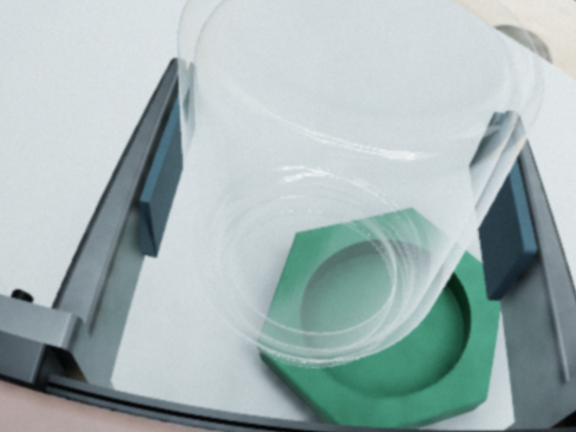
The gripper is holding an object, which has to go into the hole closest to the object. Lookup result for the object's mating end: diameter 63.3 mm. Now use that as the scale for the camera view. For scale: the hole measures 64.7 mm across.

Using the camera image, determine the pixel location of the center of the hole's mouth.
(386, 314)
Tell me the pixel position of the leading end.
(310, 282)
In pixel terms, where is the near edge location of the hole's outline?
(377, 396)
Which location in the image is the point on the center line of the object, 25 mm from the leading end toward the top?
(320, 240)
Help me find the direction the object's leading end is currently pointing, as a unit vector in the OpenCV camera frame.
[-0.16, 0.75, 0.64]
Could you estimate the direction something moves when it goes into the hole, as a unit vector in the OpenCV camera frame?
[-0.04, 0.68, 0.73]
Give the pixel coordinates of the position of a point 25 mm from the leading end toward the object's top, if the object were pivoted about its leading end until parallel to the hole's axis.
(309, 248)
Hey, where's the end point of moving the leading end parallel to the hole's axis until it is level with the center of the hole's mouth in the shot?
(311, 315)
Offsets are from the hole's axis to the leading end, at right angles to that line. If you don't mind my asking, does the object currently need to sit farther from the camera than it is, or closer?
farther
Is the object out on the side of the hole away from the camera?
No
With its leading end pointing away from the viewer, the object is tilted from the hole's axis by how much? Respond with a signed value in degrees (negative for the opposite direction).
-7
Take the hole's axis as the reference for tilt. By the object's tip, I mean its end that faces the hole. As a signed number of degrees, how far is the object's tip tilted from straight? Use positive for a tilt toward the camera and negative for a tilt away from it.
+7°
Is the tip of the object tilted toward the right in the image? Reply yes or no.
no
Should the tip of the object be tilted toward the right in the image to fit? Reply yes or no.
yes
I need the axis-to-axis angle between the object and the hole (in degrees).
10
